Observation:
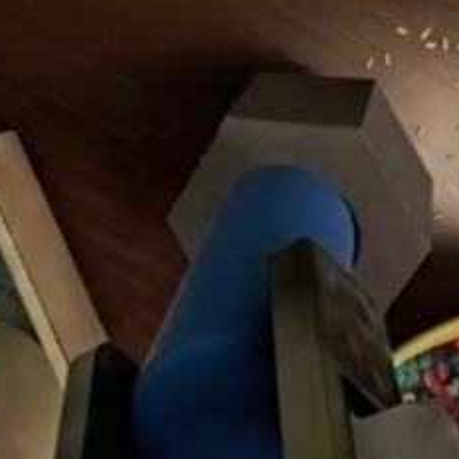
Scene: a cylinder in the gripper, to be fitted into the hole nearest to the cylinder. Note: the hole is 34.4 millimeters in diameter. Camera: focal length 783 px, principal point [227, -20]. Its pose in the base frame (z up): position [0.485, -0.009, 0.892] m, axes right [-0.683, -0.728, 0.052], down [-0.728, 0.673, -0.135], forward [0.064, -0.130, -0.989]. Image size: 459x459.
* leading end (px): [283, 228]
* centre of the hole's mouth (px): [291, 234]
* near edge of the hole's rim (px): [315, 176]
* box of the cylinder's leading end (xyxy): [216, 162, 354, 292]
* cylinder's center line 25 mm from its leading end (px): [265, 295]
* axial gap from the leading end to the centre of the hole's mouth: 30 mm
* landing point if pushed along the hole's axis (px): [307, 172]
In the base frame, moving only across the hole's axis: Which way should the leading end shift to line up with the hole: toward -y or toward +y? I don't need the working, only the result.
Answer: +y
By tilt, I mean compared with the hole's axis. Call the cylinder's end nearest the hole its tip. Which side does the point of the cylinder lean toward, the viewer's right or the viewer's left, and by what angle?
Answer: The viewer's left, 4°
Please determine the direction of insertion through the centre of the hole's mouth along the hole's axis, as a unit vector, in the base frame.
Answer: [0.00, -0.43, -0.90]
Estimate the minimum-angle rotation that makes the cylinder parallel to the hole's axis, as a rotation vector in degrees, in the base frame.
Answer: [-2, 3, -1]
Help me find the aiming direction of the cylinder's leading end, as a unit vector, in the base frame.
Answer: [0.05, -0.39, -0.92]
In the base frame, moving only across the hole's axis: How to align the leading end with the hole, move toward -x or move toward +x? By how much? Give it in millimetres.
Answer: 9 mm -x
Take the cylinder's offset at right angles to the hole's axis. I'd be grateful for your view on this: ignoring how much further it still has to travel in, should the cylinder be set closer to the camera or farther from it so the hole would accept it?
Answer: farther
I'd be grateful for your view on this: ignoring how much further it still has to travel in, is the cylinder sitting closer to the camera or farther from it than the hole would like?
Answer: closer
